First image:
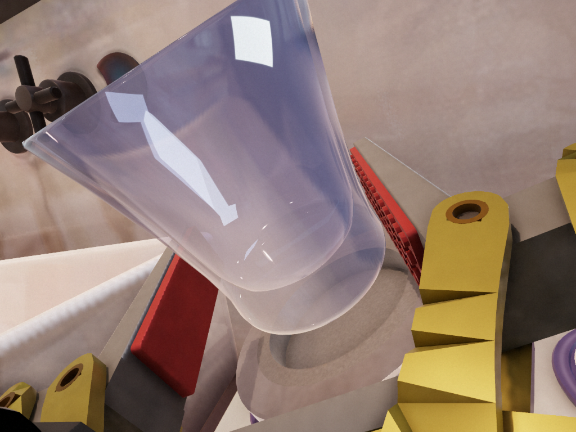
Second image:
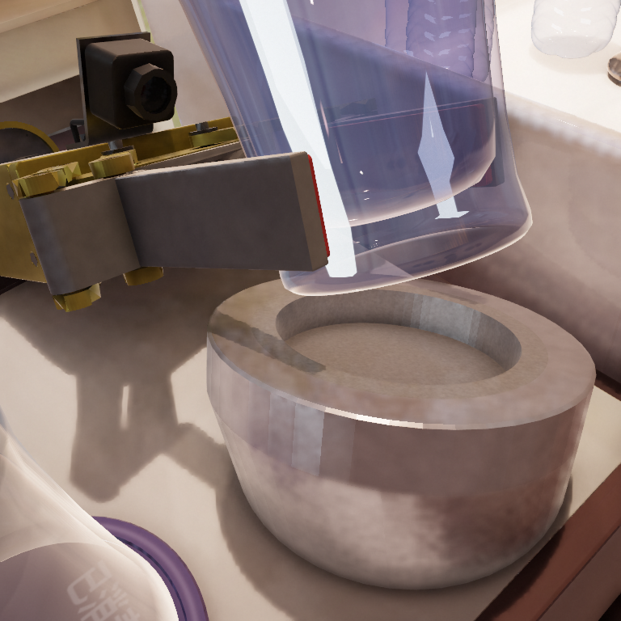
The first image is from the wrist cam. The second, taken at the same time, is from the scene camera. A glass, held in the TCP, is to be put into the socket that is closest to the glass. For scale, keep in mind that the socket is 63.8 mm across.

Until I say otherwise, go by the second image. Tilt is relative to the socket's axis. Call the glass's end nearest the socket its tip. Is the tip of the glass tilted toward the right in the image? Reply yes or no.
yes

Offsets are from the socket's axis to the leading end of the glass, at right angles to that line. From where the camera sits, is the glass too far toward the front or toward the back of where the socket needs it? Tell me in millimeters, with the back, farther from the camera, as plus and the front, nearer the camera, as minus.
-0.9 mm

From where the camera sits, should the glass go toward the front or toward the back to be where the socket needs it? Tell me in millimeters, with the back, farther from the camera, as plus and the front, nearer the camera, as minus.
+0.9 mm

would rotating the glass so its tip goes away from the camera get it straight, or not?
yes

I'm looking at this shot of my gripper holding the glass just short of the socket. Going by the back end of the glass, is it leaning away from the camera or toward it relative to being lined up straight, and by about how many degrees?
Away from the camera, 4°

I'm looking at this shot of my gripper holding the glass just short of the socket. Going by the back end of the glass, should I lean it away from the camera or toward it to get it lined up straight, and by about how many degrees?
Toward the camera, 4°
